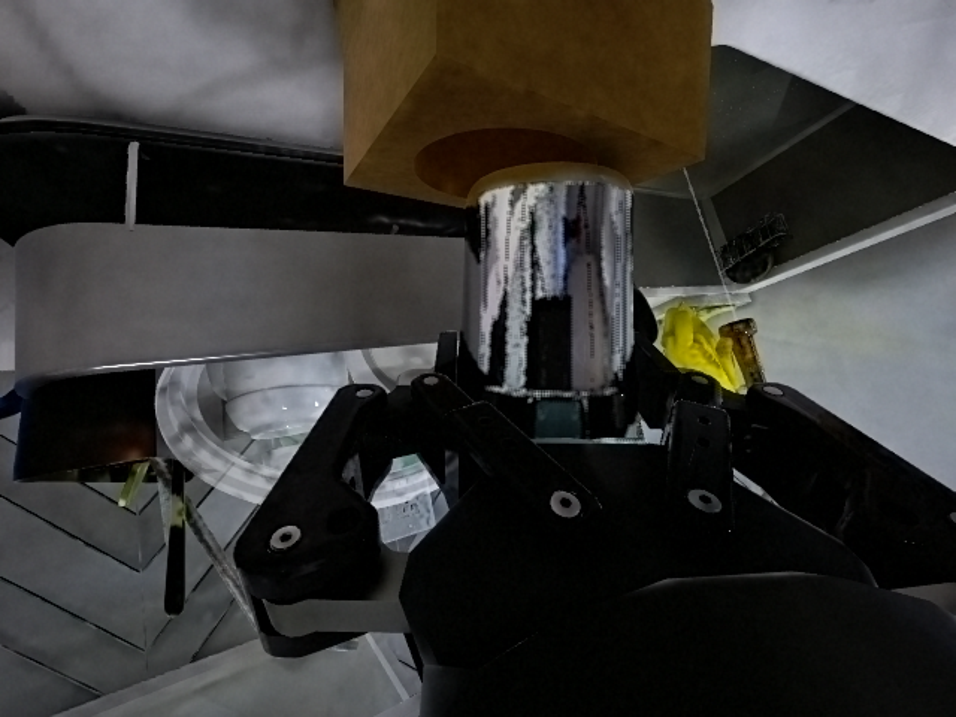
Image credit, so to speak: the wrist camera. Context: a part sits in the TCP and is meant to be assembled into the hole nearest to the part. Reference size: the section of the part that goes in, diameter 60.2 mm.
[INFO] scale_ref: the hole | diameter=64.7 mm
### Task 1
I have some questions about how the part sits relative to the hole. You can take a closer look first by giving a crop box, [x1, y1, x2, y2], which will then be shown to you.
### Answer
[360, 30, 860, 530]
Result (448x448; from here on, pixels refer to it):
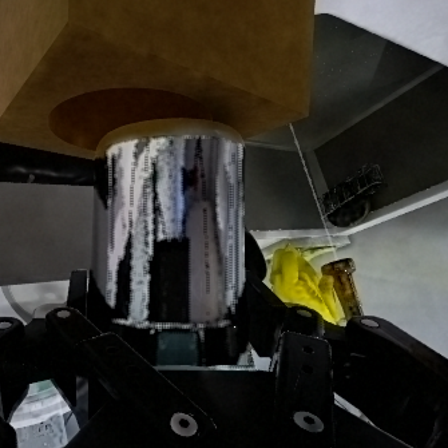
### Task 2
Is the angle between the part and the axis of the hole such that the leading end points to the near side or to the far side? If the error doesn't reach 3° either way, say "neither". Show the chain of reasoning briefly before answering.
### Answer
If it were straight, the part would be seen about 71° from end-on
It's seen about 75° from end-on
Its rear end leans 75 - 71 = 4° to the far side, so its leading end points to the near side
=> near side
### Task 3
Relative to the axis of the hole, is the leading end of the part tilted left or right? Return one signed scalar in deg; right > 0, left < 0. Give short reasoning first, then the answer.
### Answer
Leading end at (167, 139)
50 mm back along its center line: (164, 265)
If it were straight, that would be at (163, 265)
The difference has a component of 1.5 px right
At about 2.46 px/mm, that's 1.5 / 2.46 = 0.6 mm
Its rear end leans asin(0.6 / 50) = 1° that way, so its leading end points left
=> -1
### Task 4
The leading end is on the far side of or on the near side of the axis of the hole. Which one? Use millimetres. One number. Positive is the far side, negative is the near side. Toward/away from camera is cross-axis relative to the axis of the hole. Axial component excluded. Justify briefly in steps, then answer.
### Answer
Leading end at (167, 139), hole at (128, 128)
Gap along the axis ≈ 4.8 mm
Pushed straight in, it lands at (168, 126)
Its miss has a component of 0.6 px to the near side
Scale that way ≈ 0.99 px/mm
Offset = 0.6 / 0.99 = 0.6 mm
=> -0.6
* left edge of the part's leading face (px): (100, 140)
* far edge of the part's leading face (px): (164, 155)
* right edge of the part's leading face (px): (237, 137)
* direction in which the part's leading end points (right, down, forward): [0.00, -0.99, -0.13]
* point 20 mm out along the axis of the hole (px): (127, 178)
